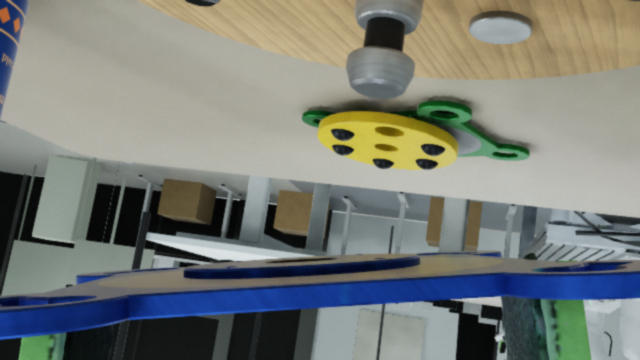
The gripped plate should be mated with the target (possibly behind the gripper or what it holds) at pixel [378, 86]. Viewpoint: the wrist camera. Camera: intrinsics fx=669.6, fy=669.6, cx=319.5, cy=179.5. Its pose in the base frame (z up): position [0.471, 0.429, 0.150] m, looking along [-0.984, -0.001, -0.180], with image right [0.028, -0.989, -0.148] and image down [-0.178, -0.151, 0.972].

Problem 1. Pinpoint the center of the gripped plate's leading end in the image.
(302, 259)

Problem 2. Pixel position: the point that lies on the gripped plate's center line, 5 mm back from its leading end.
(303, 287)

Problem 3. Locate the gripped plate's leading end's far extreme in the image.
(304, 255)

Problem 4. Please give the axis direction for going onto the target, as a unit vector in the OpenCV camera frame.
[0.15, -0.97, 0.18]

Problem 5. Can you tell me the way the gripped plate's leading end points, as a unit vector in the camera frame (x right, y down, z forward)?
[-0.05, -1.00, 0.08]

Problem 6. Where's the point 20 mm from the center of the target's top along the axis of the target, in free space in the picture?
(362, 198)

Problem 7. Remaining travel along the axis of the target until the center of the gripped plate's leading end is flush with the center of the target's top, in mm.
31.0 mm

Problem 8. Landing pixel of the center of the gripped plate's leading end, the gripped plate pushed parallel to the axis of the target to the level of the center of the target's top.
(327, 95)

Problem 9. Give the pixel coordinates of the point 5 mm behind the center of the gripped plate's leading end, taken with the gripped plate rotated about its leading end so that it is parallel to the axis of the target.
(297, 287)

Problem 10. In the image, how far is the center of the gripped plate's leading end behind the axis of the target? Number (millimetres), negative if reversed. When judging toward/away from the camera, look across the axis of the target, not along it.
9.4

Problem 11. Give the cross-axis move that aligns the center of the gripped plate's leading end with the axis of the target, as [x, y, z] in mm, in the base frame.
[9.6, -8.7, 0.0]

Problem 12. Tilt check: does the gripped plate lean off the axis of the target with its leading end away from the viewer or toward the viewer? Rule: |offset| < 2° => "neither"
Toward

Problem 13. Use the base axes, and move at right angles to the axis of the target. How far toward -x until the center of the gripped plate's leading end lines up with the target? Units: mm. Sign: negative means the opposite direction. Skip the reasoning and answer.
-9.6

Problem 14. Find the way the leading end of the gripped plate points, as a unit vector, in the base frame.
[0.09, 0.20, -0.97]

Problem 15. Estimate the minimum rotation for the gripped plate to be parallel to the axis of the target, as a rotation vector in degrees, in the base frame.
[-12, 5, 0]
